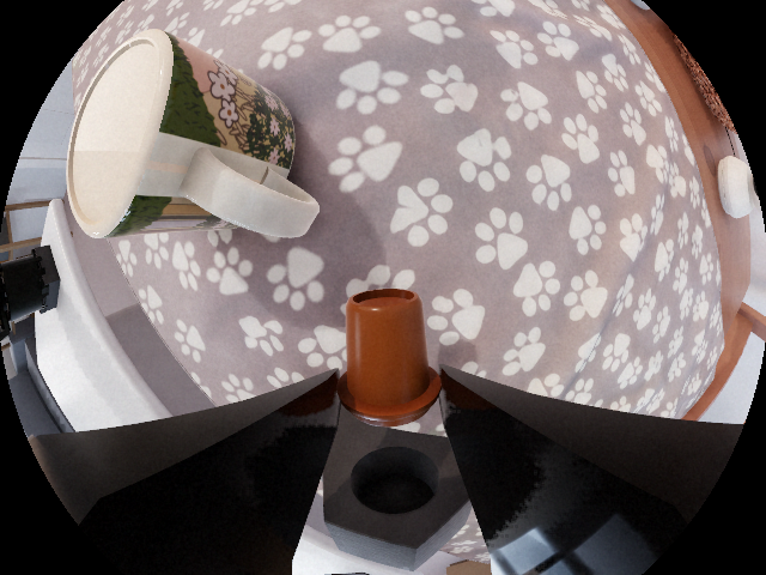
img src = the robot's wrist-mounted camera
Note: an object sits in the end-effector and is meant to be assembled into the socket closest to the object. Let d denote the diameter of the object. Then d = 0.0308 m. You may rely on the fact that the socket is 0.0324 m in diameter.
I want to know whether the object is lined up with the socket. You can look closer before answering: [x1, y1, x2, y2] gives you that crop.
[240, 220, 560, 540]
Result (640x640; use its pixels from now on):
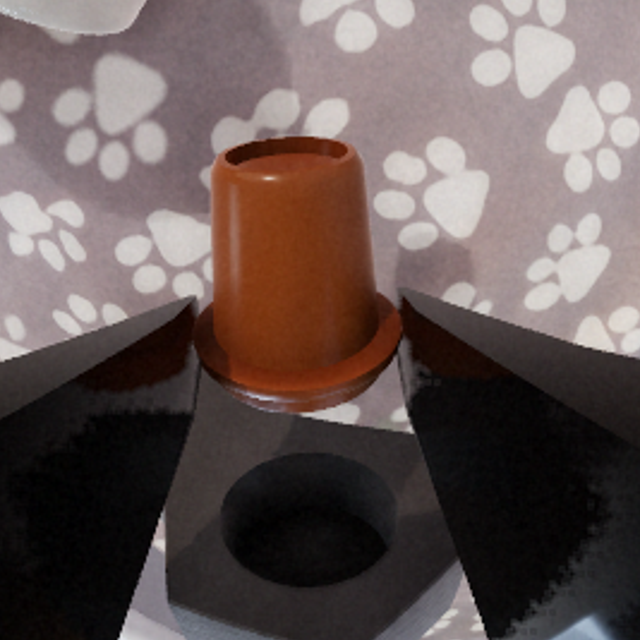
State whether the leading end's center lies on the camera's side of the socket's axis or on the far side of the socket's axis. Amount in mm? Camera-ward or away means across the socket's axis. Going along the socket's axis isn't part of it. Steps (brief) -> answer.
Leading end at x=298, y=357, socket at x=308, y=513
Gap along the axis ≈ 34.4 mm
Pushed straight in, it lands at x=305, y=493
Its miss has a component of 20.4 px away from the camera
Scale that way ≈ 4.04 px/mm
Offset = 20.4 / 4.04 = 5.0 mm
So: 5.0 mm to the far side
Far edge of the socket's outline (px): x=305, y=452
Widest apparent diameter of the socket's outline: 179 px
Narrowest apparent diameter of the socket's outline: 134 px
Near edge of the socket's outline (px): x=312, y=587
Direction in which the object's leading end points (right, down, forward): [0.06, 0.97, 0.22]
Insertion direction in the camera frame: [0.05, 0.97, 0.24]
